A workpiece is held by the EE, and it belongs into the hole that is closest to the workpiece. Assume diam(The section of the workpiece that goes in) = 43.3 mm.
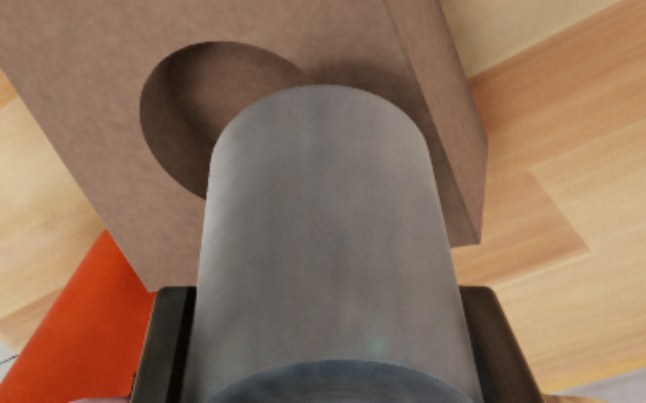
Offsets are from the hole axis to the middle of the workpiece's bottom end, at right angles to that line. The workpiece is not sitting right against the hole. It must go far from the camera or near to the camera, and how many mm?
Far from the camera, by 7.8 mm.
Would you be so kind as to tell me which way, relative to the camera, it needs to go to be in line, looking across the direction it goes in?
Away from the camera
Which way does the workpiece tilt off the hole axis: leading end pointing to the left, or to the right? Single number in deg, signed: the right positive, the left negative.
-13
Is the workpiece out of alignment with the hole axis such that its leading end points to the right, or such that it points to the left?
left
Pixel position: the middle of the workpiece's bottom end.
(320, 173)
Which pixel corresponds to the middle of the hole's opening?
(238, 133)
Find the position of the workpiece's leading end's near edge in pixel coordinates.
(357, 86)
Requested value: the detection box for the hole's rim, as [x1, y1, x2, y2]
[139, 41, 341, 213]
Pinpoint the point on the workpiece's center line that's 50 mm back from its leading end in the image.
(331, 388)
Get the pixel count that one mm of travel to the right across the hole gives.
4.7
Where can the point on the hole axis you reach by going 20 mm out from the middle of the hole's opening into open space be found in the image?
(210, 192)
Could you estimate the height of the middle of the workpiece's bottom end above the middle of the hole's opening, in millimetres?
11.6 mm
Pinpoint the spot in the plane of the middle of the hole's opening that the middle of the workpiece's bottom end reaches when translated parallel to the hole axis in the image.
(331, 138)
